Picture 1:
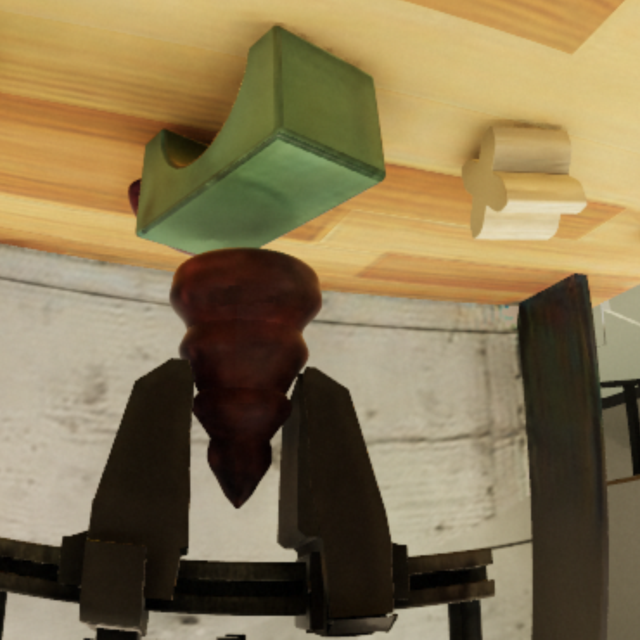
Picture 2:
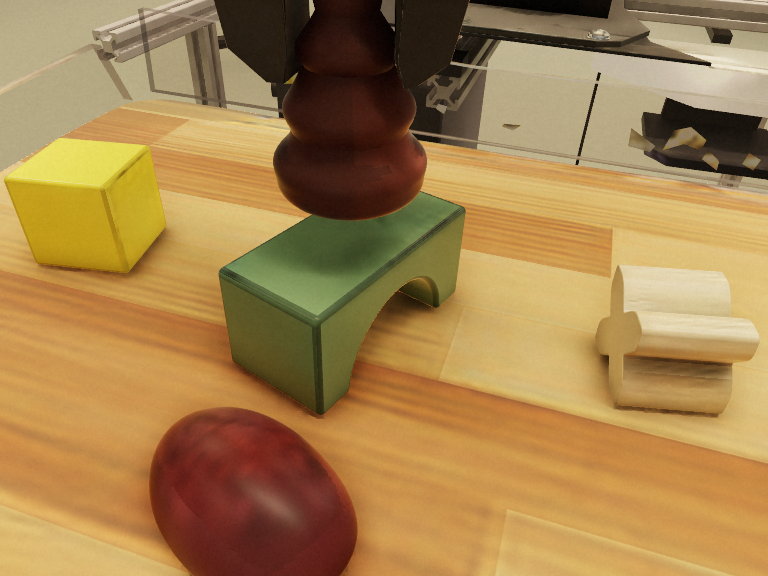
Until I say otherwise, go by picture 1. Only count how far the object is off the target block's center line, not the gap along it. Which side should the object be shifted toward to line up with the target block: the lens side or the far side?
the lens side
